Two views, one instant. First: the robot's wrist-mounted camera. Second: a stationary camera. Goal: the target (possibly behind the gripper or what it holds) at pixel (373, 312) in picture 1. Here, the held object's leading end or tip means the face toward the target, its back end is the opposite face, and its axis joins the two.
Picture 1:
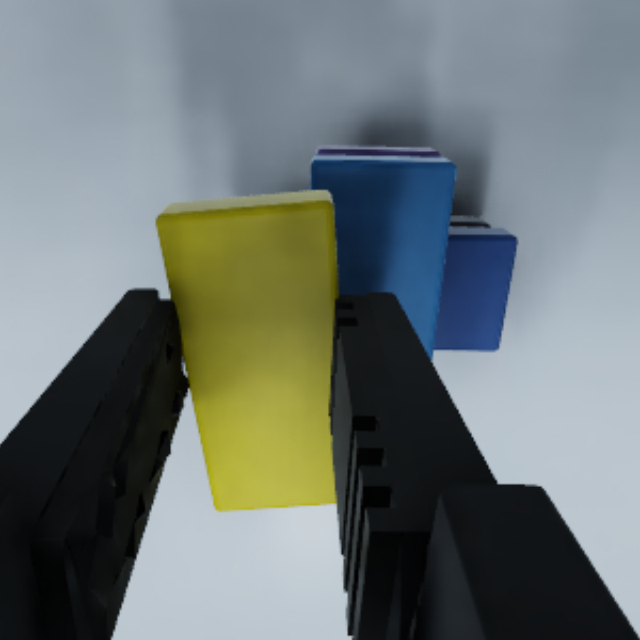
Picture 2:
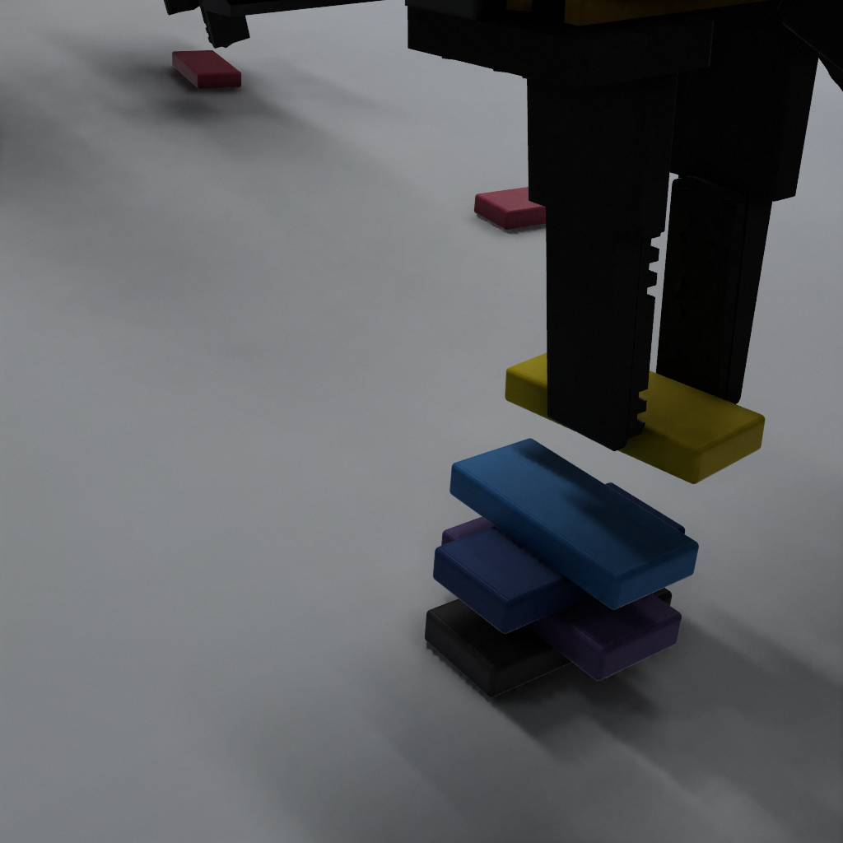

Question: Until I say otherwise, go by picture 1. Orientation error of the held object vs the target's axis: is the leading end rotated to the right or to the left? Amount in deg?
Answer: Left, 1°
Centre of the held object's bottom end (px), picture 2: [628, 424]
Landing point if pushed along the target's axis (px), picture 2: [620, 471]
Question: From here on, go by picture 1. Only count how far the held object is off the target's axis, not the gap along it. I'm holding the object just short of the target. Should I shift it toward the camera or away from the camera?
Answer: I should shift it toward the camera.
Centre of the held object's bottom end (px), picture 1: [268, 354]
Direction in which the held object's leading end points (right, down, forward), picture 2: [-0.02, 0.89, 0.45]
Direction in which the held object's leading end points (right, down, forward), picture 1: [0.00, -0.46, 0.89]
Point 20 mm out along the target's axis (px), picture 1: [389, 376]
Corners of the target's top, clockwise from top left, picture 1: [309, 158], [460, 161], [424, 437], [302, 434]
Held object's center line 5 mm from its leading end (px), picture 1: [266, 373]
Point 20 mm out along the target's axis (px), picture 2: [585, 397]
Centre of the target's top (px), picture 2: [570, 500]
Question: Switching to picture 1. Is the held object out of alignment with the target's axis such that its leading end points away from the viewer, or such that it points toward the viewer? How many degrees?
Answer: Toward, 3°
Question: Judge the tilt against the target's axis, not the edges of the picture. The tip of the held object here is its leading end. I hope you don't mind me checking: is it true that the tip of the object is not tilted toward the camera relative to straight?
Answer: No
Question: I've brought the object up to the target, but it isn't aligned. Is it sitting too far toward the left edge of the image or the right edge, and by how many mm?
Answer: The left edge, 15.0 mm
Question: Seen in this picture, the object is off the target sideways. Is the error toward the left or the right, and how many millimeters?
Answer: Toward the left, 15.0 mm
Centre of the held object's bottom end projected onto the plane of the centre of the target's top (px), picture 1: [272, 326]
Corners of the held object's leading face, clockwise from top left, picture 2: [502, 400], [572, 371], [762, 450], [694, 487]
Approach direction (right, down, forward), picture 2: [-0.06, 0.88, 0.47]
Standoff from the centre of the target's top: 9.6 mm
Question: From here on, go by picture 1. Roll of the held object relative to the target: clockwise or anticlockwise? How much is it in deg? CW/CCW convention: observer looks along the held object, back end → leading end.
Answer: Anticlockwise, 6°
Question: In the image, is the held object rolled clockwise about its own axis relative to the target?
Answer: No
